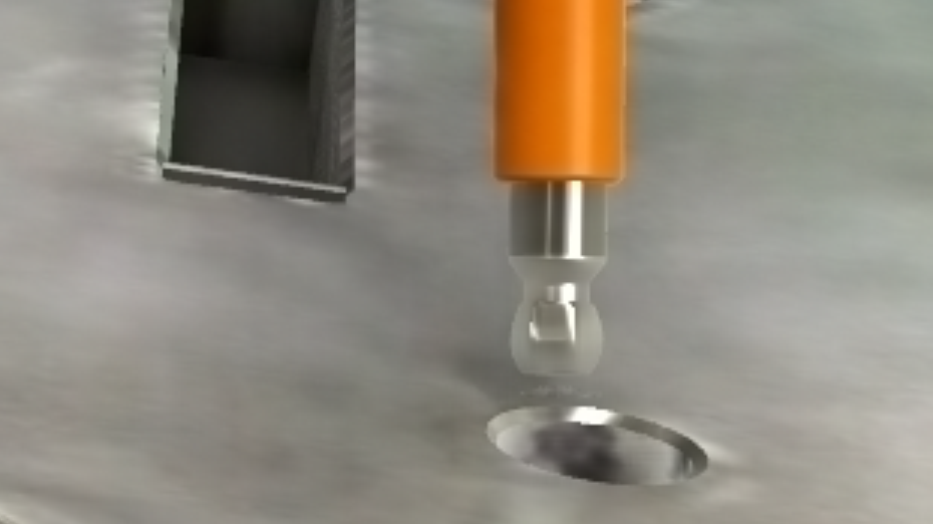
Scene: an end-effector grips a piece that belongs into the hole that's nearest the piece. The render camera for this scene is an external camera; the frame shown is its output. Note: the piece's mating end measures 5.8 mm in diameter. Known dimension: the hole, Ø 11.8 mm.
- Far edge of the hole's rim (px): (602, 413)
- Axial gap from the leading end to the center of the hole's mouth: 2.9 mm
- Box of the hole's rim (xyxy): [497, 410, 697, 481]
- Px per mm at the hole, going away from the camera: 5.5
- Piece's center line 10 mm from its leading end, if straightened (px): (581, 213)
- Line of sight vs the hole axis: 71.3 degrees
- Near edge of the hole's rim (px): (592, 478)
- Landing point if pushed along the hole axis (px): (549, 420)
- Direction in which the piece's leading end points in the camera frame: [-0.01, 1.00, 0.00]
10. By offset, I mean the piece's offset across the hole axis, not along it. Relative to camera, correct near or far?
Near
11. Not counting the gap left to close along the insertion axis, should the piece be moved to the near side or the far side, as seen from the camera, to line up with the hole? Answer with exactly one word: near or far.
near
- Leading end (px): (556, 374)
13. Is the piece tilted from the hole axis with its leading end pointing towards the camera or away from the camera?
Towards
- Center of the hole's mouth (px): (597, 445)
